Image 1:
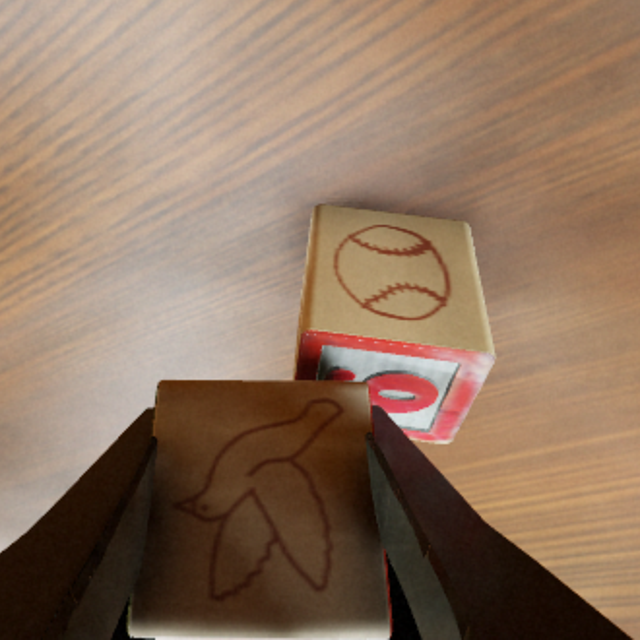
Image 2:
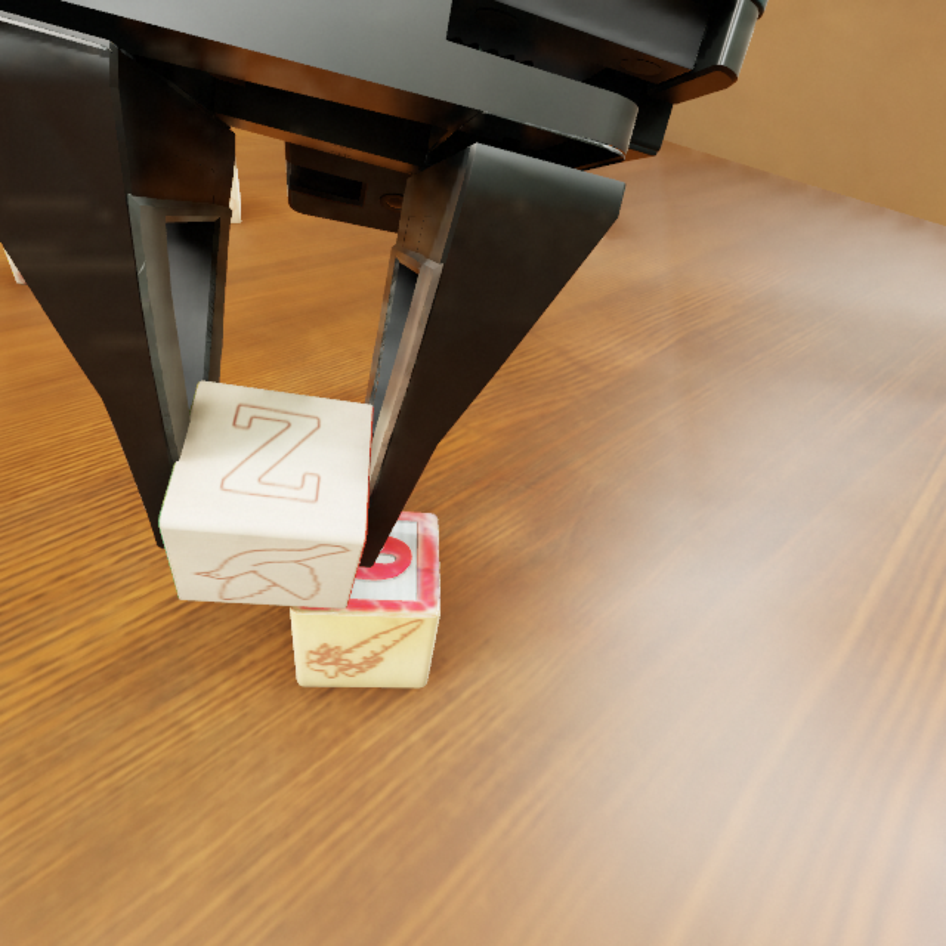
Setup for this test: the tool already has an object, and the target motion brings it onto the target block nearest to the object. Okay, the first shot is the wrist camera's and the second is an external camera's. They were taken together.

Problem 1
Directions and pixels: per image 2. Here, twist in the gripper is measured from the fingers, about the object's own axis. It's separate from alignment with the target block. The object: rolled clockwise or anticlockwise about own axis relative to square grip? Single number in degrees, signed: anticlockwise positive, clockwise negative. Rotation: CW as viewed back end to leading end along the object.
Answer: 0
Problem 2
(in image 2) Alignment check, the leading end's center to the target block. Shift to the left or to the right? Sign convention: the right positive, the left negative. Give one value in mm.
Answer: 19.3
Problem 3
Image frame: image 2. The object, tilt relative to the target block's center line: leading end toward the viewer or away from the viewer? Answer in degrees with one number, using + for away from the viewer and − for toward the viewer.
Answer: 13
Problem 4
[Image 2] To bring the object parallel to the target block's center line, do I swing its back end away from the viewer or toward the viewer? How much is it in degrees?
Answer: 13° away
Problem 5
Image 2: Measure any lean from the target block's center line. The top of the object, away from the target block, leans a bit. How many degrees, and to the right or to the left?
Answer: 5° to the right
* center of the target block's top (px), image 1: (382, 393)
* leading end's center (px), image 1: (264, 407)
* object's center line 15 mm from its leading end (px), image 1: (262, 512)
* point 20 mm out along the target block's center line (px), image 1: (386, 523)
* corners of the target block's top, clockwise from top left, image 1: (300, 329), (500, 355), (451, 447), (287, 424)
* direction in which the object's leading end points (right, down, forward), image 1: [0.01, -0.79, 0.61]
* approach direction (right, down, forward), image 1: [0.12, -0.64, 0.76]
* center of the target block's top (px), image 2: (370, 557)
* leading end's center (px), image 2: (275, 539)
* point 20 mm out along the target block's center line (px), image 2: (374, 490)
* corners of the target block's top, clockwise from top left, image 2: (308, 504), (438, 511), (441, 617), (287, 612)
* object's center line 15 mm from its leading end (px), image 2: (277, 500)
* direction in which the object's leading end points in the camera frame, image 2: [-0.27, 0.57, 0.77]
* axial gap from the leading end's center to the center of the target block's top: 5.1 mm
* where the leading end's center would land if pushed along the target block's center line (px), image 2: (277, 555)
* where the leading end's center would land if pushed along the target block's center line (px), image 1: (268, 379)
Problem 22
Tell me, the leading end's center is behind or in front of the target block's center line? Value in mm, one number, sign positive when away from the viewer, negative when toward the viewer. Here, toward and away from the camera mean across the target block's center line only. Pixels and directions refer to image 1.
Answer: -1.0
